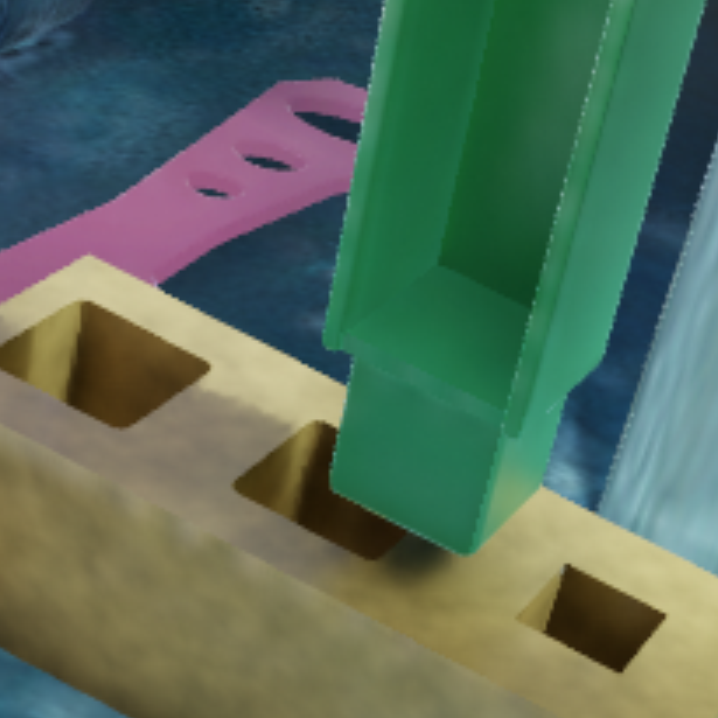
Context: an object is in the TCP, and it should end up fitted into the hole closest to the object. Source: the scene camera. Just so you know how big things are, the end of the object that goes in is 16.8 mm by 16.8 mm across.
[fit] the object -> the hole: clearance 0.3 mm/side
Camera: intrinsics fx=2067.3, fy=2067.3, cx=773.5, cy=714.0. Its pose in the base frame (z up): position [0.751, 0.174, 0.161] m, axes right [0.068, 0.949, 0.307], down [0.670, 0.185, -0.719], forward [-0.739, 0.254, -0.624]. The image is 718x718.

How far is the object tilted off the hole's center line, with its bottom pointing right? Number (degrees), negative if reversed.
1

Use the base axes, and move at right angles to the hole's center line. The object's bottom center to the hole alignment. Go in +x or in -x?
-x

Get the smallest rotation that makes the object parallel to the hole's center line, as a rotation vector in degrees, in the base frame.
[-1, 0, 0]

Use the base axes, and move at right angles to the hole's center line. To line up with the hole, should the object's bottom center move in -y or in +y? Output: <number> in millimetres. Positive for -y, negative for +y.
9

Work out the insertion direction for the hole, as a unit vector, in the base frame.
[0.00, 0.00, -1.00]

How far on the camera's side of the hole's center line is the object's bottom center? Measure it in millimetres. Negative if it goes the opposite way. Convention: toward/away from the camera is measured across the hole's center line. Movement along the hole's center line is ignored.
5

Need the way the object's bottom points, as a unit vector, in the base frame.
[0.00, 0.02, -1.00]
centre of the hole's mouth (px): [343, 488]
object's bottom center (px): [435, 492]
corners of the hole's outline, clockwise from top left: [226, 487], [315, 417], [455, 488], [373, 564]
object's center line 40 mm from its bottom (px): [519, 141]
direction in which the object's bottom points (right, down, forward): [-0.29, 0.72, 0.63]
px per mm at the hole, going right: 9.8
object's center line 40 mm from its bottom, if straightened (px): [526, 143]
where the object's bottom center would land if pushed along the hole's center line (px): [424, 535]
